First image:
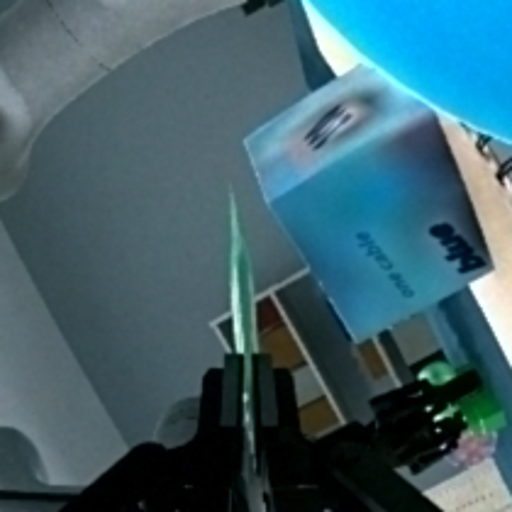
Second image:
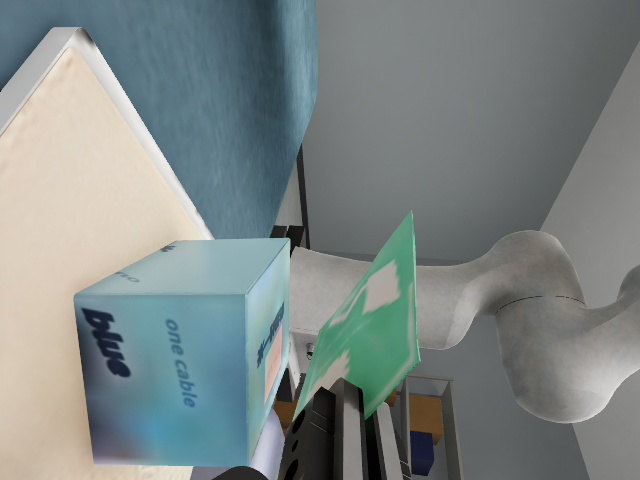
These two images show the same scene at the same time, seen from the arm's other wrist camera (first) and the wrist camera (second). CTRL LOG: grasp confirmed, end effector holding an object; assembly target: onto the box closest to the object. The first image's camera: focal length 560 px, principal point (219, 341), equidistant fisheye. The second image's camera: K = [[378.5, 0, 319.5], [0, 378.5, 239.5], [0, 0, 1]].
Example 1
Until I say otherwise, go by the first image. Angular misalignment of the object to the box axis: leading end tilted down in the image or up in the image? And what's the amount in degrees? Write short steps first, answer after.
Leading end at (254, 306)
10 mm back along its center line: (230, 308)
If it were straight, that would be at (234, 318)
The difference has a component of 10.2 px up in the image
At about 2.42 px/mm, that's 10.2 / 2.42 = 4.2 mm
Its rear end leans asin(4.2 / 10) = 25° that way, so its leading end points down in the image
So: Down, 25°
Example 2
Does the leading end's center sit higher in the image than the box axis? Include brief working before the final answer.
Leading end at (254, 306), box at (298, 236)
Gap along the axis ≈ 29.7 mm
Pushed straight on, it lands at (317, 271)
Its miss has a component of 40.0 px down in the image
Scale that way ≈ 2.46 px/mm
Offset = 40.0 / 2.46 = 16.3 mm
So: No
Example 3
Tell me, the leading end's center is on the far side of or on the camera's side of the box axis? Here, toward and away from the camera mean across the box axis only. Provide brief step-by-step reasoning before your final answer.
The first image: leading end at (254, 306), box at (298, 236)
The second image: leading end at (336, 332), box at (273, 335)
Let g be the gap along the axis, d the offset away from the first image's camera, and s the offset downward in the first image
s ≈ 16.2 mm
In the first image it looks 30.0 mm out along the axis: 1.0 g - 0.07 d = 30.0
In the second image it looks -3.5 mm across the axis (down is positive): -0.87 d - 0.49 s = -3.5
Solving: g = 29.6 mm, d = -5.1 mm
So: Camera's side
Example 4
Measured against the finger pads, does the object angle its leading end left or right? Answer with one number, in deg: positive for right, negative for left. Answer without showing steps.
86
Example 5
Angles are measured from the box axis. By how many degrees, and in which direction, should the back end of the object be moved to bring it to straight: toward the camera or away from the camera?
13°, away from the camera
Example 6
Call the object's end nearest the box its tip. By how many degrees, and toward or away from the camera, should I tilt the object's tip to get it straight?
13 degrees, toward the camera.
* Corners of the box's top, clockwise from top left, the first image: (241, 137), (319, 257), (359, 350), (265, 202)
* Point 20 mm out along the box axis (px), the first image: (257, 260)
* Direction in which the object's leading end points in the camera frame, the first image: [1.00, -0.08, -0.03]
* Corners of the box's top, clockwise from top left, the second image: (291, 237), (289, 361), (249, 469), (246, 291)
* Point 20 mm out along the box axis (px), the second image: (316, 339)
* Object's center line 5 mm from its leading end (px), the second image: (346, 338)
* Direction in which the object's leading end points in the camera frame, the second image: [-0.86, -0.50, -0.05]
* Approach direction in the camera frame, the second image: [-0.99, -0.07, 0.12]
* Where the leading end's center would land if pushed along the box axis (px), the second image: (265, 326)
